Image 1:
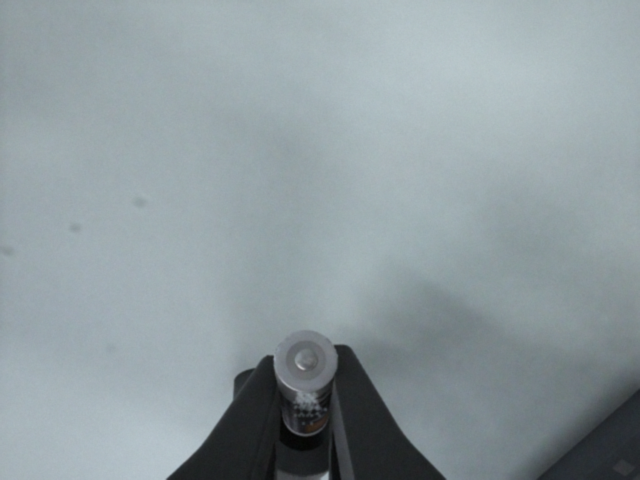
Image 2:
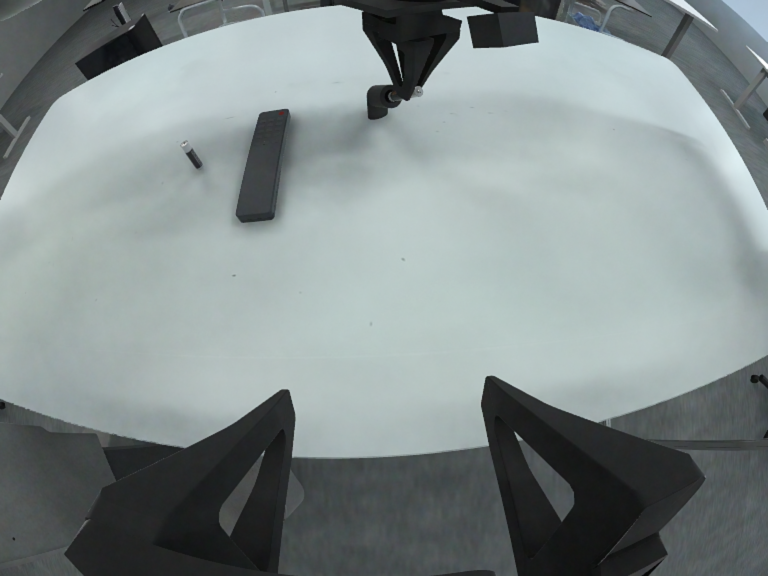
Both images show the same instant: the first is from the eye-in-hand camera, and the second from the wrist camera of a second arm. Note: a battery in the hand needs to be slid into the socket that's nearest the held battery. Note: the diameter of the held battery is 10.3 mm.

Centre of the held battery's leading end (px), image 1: [305, 412]
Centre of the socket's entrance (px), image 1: [302, 416]
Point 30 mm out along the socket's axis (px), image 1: [333, 372]
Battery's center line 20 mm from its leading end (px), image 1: [305, 392]
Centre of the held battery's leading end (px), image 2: [392, 96]
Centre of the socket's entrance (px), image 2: [391, 96]
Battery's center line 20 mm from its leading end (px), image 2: [403, 94]
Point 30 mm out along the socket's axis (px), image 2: [404, 97]
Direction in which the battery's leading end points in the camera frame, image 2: [-0.53, -0.35, 0.77]
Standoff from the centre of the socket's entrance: 2.7 mm
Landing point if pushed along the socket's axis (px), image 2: [391, 96]
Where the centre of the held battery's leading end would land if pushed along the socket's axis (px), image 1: [303, 416]
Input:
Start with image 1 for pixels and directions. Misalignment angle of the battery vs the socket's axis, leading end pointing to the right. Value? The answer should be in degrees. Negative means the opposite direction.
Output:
11
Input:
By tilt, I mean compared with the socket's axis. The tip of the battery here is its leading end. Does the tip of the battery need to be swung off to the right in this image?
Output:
No.
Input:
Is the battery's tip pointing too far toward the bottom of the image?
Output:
No
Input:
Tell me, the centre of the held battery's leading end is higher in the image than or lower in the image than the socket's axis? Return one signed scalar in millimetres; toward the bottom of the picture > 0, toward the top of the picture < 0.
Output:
-0.1
